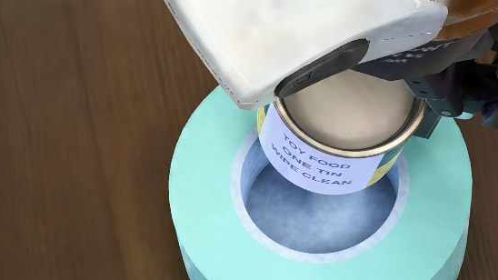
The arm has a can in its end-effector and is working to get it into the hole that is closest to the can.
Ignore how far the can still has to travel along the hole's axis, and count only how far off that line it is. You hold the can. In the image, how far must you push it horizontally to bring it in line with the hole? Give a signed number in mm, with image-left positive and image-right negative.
+6 mm
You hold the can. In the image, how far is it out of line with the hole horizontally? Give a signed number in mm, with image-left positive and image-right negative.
-6 mm
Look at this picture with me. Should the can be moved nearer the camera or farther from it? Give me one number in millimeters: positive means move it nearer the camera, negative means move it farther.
+22 mm
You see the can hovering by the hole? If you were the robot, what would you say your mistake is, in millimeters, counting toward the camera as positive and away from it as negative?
-22 mm
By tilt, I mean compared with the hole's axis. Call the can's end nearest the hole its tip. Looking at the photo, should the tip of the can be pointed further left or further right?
It should be pointed further right.
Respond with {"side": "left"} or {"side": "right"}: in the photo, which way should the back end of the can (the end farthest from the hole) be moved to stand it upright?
{"side": "left"}
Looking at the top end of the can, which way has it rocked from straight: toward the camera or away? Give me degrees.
Toward the camera, 8°
